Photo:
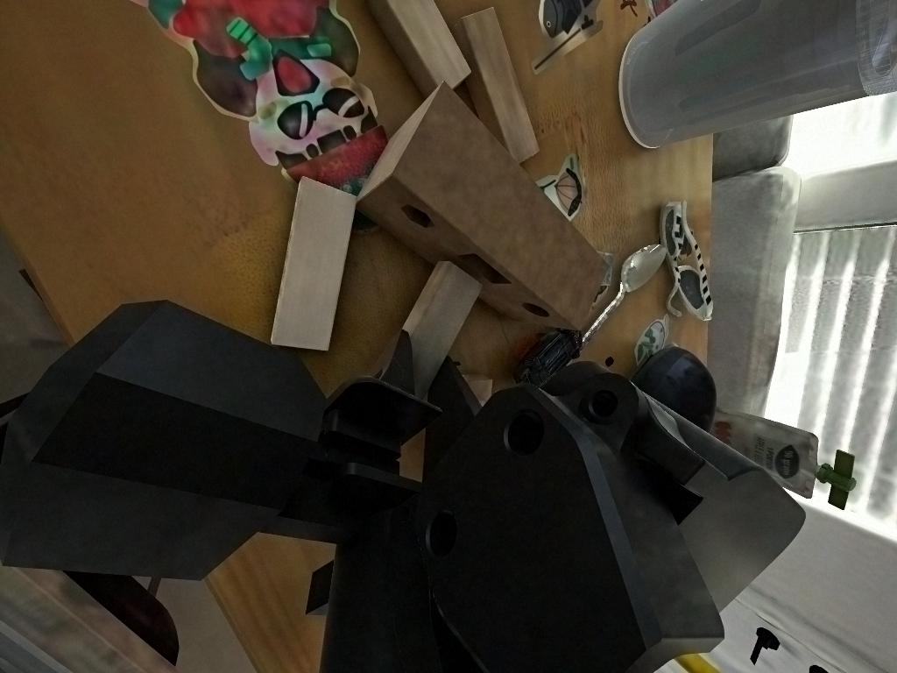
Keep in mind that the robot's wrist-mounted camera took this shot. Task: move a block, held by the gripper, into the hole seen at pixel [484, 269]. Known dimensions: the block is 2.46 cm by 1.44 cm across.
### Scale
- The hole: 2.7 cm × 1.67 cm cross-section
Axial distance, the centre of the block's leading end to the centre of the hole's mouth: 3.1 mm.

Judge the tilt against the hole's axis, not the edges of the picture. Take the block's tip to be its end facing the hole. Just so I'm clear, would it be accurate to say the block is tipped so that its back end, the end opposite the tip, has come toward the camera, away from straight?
No
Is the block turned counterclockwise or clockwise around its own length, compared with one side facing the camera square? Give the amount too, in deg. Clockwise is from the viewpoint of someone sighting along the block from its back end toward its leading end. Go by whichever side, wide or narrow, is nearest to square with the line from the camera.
Clockwise, 26°
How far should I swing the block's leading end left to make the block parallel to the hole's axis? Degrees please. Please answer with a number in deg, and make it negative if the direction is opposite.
1
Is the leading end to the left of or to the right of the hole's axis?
Left
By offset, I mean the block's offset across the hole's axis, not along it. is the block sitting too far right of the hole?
no
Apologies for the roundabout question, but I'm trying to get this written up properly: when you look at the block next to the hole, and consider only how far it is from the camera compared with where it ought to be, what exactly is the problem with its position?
It's too far from the camera
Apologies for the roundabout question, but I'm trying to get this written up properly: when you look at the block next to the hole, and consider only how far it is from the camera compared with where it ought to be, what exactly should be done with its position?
Move it closer to the camera
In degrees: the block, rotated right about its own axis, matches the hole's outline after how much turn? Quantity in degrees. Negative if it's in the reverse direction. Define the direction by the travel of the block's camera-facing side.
1
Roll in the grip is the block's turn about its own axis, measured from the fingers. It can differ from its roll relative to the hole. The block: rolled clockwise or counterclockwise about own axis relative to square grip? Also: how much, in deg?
0°
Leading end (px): [460, 273]
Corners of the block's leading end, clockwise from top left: [437, 261], [449, 260], [484, 285], [470, 284]
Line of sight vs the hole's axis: 71°
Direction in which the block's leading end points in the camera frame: [0.47, -0.88, 0.05]
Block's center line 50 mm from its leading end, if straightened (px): [418, 356]
